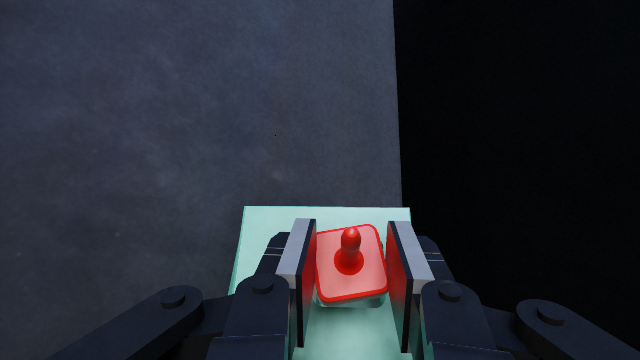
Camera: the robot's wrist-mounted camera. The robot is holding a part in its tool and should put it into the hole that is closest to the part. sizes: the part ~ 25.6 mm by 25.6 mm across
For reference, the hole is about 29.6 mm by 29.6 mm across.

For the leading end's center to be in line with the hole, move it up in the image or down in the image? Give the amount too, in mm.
Up, 3.0 mm
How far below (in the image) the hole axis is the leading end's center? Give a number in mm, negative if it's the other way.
3.0
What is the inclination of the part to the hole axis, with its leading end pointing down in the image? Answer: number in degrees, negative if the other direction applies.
1
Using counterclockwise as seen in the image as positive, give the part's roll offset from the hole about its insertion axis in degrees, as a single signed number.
11
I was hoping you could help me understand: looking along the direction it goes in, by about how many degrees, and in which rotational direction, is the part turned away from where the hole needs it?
11° counterclockwise
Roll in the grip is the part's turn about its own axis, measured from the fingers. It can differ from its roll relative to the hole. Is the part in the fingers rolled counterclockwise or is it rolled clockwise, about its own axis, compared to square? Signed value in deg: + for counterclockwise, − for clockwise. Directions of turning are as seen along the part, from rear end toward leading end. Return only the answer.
12
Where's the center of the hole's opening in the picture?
x=348, y=270
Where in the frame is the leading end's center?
x=348, y=266
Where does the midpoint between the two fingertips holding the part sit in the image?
x=351, y=254
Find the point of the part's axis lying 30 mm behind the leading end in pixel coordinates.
x=351, y=239
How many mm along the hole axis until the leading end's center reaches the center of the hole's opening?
Hard to tell when looking along the axis: roughly 12 to 29 mm. A look from the side would settle it.
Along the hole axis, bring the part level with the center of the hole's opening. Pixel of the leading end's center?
x=347, y=277
